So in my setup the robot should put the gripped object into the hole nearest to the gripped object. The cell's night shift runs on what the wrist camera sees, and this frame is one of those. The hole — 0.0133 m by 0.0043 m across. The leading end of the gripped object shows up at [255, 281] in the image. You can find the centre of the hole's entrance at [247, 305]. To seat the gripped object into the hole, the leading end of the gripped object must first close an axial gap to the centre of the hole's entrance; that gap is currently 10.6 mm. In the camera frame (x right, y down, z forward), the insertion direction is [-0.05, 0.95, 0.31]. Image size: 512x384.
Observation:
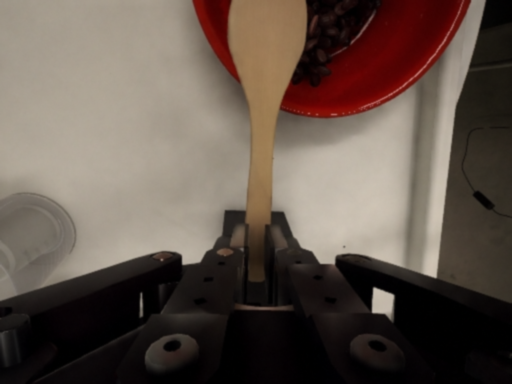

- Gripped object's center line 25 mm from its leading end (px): [258, 234]
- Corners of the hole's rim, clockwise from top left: [234, 302], [261, 302], [261, 308], [234, 308]
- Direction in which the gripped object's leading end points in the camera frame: [-0.04, 0.95, 0.29]
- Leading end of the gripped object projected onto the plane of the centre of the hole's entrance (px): [254, 299]
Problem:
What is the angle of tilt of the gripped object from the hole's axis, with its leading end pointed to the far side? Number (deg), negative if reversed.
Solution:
-1
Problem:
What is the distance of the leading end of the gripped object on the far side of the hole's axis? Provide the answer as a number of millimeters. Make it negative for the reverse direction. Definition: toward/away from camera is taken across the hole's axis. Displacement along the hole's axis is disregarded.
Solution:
5
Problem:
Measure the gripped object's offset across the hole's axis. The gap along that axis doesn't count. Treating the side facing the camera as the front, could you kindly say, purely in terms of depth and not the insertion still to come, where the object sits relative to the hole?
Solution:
Behind it
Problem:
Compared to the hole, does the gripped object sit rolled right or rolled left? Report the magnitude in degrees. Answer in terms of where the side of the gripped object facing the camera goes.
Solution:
4° left
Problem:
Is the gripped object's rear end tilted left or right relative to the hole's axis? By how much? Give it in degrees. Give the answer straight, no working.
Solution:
1° left
